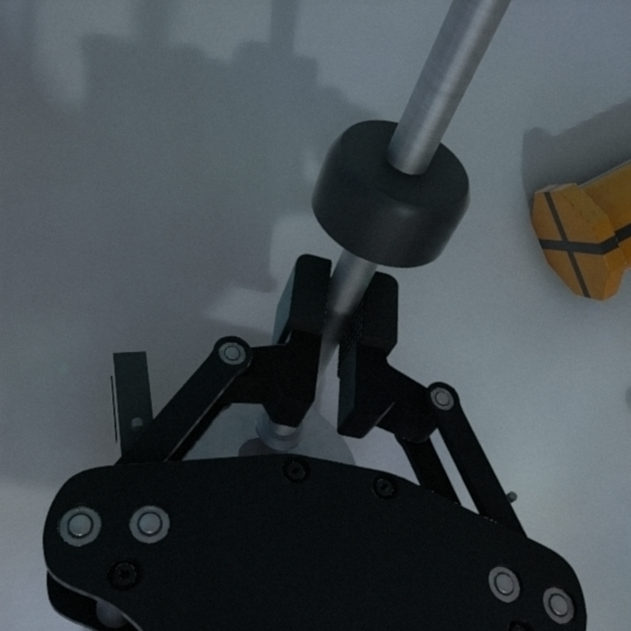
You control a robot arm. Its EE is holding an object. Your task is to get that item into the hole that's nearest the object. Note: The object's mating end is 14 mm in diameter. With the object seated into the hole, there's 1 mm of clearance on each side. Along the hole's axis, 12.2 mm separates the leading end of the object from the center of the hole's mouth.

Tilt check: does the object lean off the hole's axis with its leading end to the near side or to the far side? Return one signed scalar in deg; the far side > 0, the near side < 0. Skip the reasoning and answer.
9

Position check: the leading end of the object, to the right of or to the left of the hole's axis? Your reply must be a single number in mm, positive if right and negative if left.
0.3

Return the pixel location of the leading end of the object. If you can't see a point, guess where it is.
[279, 430]

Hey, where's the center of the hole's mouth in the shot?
[265, 459]

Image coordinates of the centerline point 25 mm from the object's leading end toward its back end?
[303, 378]

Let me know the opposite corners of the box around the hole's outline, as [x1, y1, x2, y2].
[238, 437, 292, 482]

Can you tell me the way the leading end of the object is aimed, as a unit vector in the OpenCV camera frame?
[-0.28, 0.64, 0.71]

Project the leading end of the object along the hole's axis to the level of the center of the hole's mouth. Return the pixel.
[267, 458]
